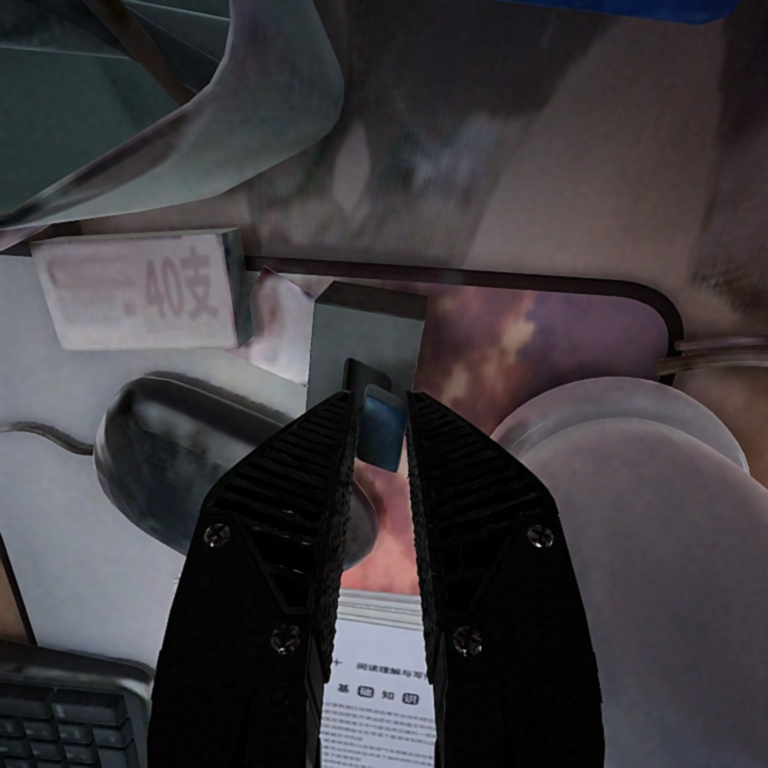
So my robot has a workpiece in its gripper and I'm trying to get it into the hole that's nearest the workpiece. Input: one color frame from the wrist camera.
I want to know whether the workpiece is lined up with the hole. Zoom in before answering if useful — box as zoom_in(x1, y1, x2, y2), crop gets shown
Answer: zoom_in(310, 310, 470, 470)
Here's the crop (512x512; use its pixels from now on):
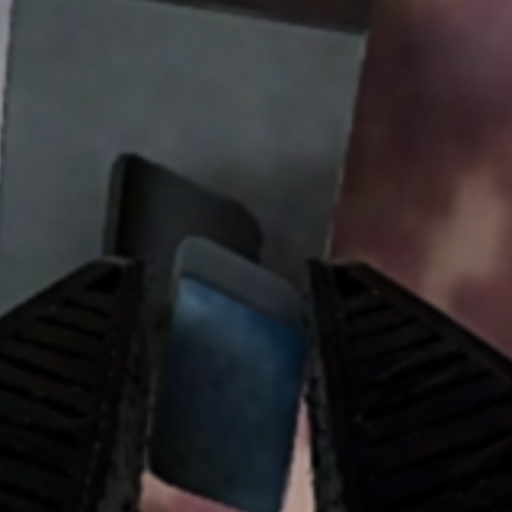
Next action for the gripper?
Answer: Swing the workpiece's tail end 3° left and 12° farther from the camera, pivoting on its leading end. Move the workpiece 6.7 mm left and 2.2 mm farther from the camera. Then push it straight in.
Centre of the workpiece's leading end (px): [232, 347]
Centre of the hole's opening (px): [180, 277]
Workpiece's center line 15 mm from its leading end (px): [229, 401]
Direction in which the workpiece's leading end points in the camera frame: [0.01, -0.23, 0.97]
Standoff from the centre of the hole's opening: 15.4 mm
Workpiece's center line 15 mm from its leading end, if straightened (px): [211, 431]
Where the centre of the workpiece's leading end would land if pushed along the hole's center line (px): [249, 276]
